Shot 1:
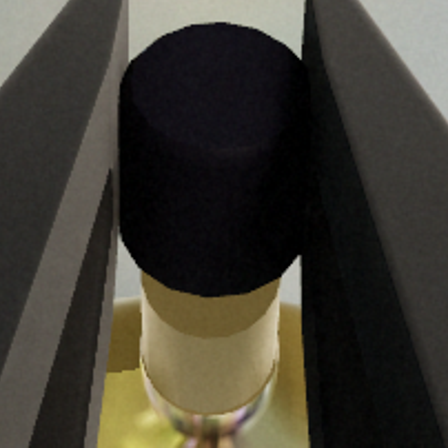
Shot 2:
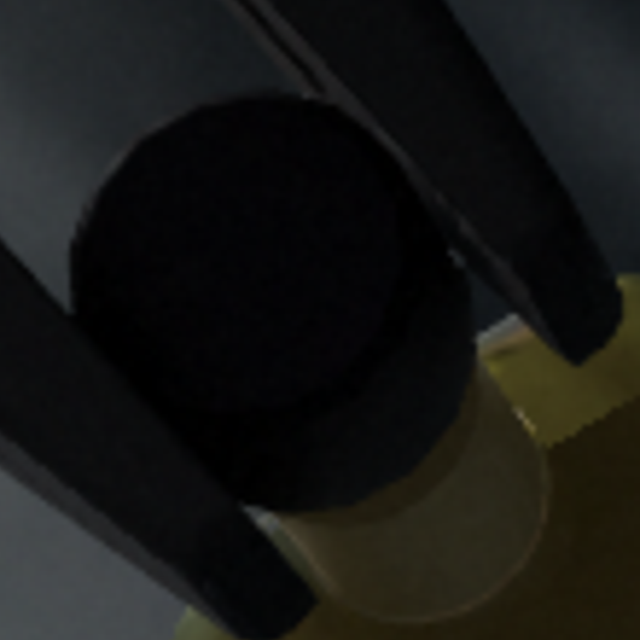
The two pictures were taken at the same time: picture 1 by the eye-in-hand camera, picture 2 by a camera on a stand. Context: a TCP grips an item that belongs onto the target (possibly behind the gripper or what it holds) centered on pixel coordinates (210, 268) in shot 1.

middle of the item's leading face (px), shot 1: (213, 219)
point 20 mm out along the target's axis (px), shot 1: (214, 114)
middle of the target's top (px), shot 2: (353, 405)
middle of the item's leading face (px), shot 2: (304, 346)
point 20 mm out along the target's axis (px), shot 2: (218, 224)
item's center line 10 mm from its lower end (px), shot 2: (260, 283)
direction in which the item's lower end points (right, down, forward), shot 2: [0.22, 0.24, 0.95]
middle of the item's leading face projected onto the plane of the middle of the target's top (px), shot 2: (349, 406)
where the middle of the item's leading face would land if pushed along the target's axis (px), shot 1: (212, 269)
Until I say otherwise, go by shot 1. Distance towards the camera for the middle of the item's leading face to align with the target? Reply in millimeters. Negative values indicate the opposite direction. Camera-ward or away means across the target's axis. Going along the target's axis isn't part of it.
0
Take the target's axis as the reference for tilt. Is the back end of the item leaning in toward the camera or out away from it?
away
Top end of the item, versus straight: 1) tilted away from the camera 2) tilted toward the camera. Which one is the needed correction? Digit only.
2
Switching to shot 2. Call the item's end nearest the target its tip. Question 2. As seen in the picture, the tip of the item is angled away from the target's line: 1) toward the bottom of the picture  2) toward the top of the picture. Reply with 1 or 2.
2
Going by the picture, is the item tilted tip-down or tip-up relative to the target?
tip-up
